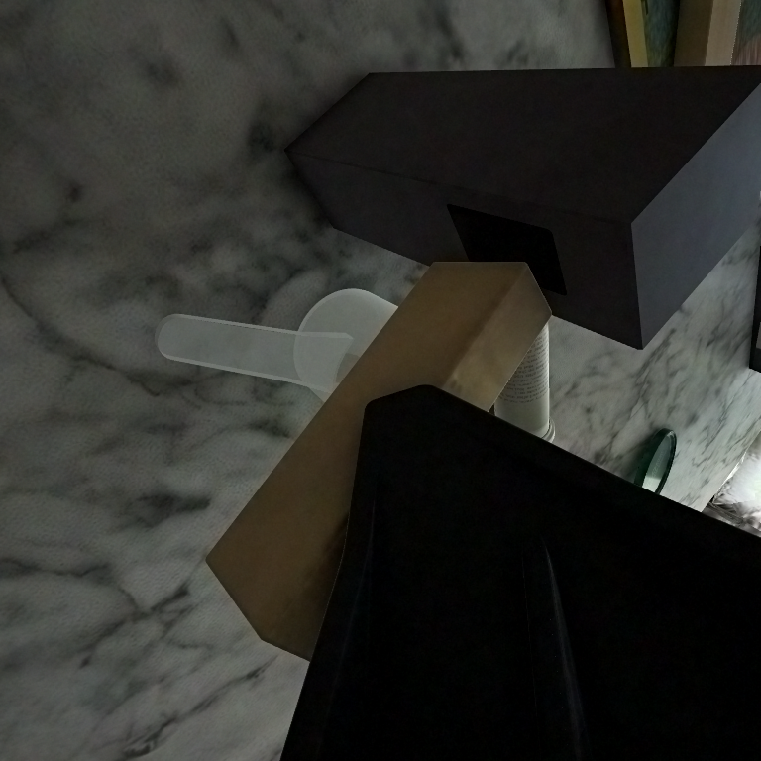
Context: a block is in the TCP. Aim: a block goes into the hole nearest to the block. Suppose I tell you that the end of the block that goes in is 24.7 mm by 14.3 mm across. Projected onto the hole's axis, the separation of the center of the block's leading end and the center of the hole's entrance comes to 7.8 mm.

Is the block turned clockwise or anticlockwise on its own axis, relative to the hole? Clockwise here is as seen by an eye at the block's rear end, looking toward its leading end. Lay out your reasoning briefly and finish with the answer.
Across its leading end, its midline runs from [475, 259] to [504, 308]
Matched to the hole, that would run from [480, 259] to [499, 308]
So it's rolled about 10° anticlockwise
=> anticlockwise
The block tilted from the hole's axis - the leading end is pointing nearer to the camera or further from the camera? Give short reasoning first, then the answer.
If it were straight, the block would be seen about 65° from end-on
It's seen about 59° from end-on
Its rear end leans 65 - 59 = 6° nearer to the camera, so its leading end points further from the camera
=> further
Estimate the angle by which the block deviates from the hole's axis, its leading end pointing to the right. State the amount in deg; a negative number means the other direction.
-7
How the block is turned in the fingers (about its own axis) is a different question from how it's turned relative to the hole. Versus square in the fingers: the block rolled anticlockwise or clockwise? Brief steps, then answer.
Across its leading end, its midline runs from [475, 259] to [504, 308]
Square in the fingers, that would run from [479, 259] to [500, 308]
So it's rolled about 8° anticlockwise
=> anticlockwise
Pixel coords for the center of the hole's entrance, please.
[504, 248]
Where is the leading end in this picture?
[490, 285]
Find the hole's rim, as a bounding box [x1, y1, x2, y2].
[445, 202, 567, 297]
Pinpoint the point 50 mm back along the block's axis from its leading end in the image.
[346, 487]
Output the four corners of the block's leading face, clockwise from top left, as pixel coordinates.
[432, 259], [527, 259], [555, 313], [462, 305]
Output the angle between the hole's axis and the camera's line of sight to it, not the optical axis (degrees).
61°
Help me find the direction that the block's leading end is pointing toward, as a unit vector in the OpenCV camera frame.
[0.57, -0.77, 0.27]
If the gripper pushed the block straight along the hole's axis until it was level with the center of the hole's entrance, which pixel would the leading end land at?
[515, 259]
